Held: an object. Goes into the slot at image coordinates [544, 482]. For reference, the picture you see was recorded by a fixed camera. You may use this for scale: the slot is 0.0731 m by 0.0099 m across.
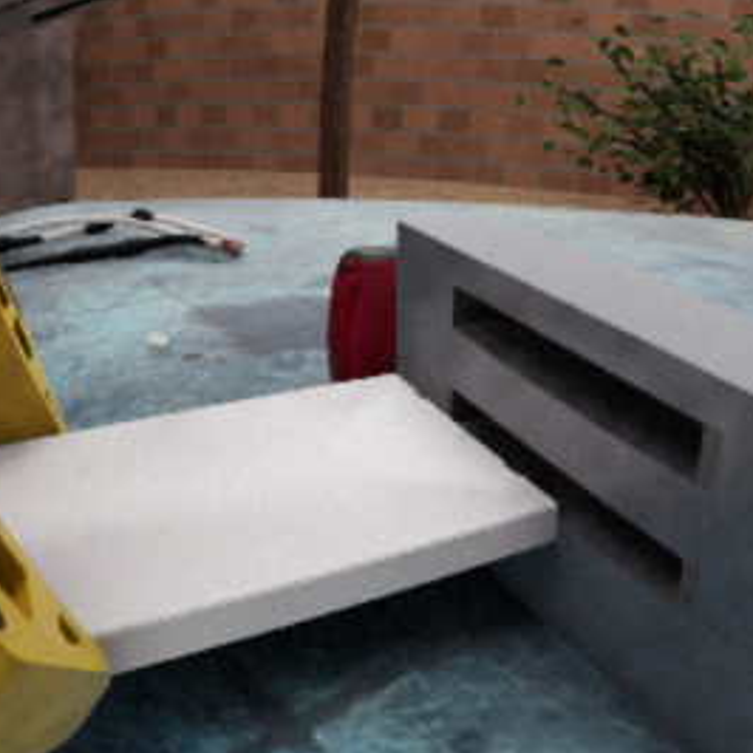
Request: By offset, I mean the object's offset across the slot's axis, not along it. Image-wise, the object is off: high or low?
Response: High
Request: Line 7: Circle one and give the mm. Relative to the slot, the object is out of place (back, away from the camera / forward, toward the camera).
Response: Back, away from the camera, 28.7 mm
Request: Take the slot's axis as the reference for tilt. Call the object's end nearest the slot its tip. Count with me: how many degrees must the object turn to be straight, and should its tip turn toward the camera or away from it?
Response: 2 degrees, toward the camera.
